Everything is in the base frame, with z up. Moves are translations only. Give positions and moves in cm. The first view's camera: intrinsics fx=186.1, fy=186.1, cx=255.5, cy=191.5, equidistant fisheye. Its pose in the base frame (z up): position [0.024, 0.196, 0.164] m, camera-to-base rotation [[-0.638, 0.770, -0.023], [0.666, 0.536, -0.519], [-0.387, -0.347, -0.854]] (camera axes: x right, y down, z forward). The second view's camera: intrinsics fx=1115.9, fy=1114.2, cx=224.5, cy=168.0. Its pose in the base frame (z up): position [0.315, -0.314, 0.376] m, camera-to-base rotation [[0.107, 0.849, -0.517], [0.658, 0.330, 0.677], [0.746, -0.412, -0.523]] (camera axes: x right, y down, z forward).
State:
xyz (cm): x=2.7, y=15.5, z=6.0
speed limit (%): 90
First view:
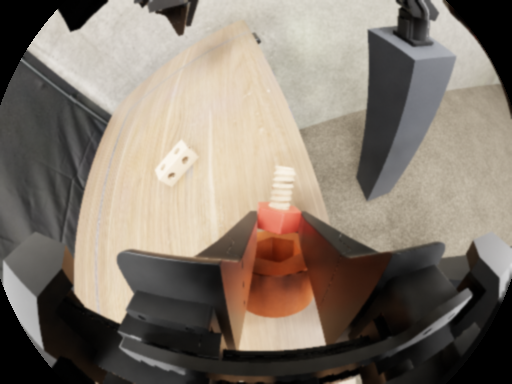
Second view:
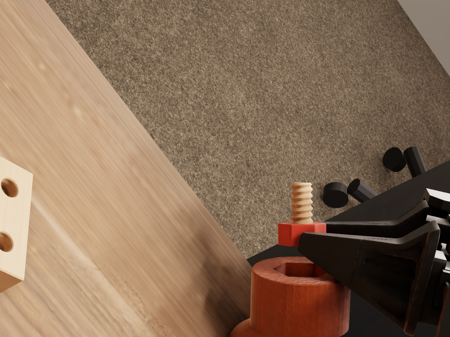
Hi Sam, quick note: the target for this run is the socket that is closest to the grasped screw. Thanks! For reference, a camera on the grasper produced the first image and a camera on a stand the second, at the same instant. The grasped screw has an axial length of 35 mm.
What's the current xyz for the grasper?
x=2.7, y=15.5, z=6.0
